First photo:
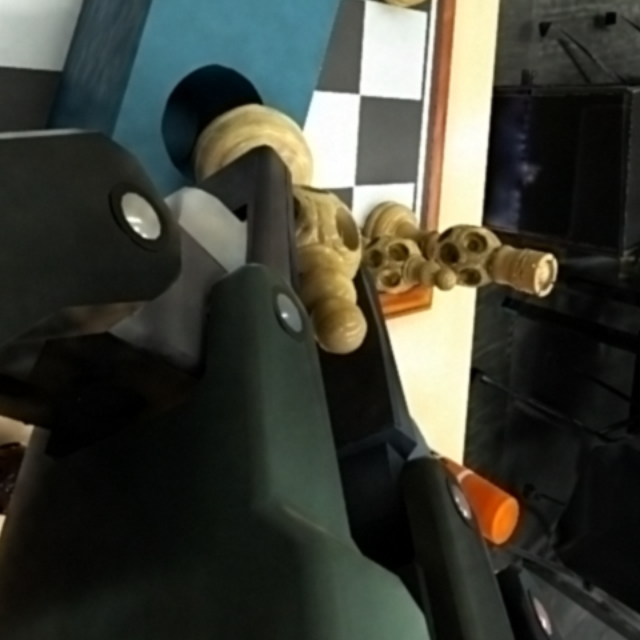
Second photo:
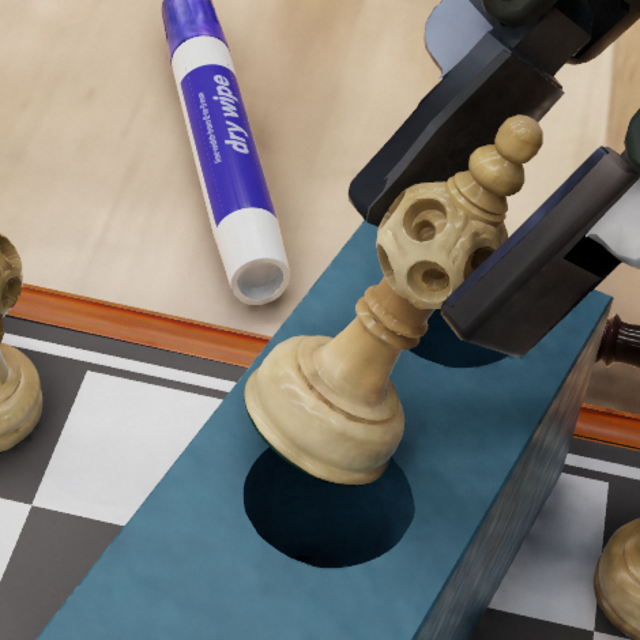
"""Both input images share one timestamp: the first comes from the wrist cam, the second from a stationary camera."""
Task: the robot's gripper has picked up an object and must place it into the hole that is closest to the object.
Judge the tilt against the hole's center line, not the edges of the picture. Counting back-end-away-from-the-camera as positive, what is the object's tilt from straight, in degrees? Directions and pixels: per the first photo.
-21.7 degrees
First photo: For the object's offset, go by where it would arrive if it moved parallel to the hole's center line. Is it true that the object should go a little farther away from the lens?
No
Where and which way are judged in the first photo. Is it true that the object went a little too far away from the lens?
Yes
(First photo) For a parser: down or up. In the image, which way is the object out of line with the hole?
down
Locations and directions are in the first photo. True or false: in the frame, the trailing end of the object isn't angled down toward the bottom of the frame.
False
